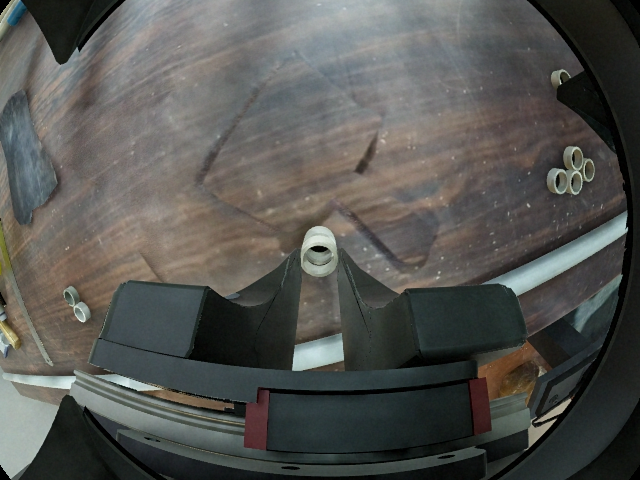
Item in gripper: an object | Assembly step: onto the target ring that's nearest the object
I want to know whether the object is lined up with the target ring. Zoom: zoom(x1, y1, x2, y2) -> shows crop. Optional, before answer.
zoom(260, 200, 360, 300)
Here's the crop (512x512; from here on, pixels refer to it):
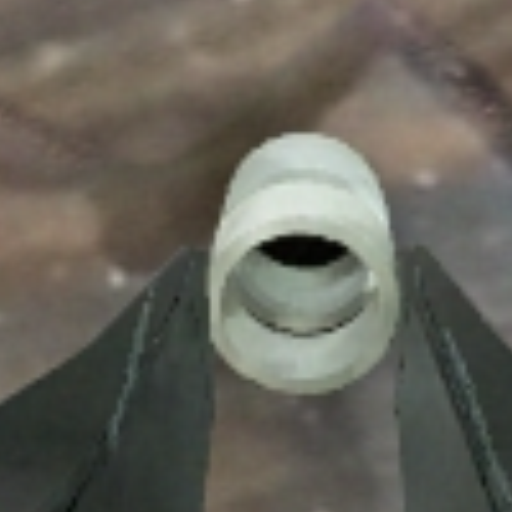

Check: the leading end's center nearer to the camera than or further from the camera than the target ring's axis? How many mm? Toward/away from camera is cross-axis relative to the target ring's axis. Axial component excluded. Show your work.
Leading end at [303, 268], target ring at [303, 250]
Gap along the axis ≈ 10.6 mm
Pushed straight on, it lands at [305, 238]
Its miss has a component of 12.3 px nearer to the camera
Scale that way ≈ 7.86 px/mm
Offset = 12.3 / 7.86 = 1.6 mm
So: 1.6 mm nearer
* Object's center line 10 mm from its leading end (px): [301, 305]
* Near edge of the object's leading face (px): [309, 180]
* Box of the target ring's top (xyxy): [216, 165, 391, 332]
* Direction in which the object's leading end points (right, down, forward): [0.03, -0.36, 0.93]
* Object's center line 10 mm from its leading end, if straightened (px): [301, 300]
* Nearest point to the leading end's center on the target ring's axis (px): [301, 281]
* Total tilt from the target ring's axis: 4 degrees
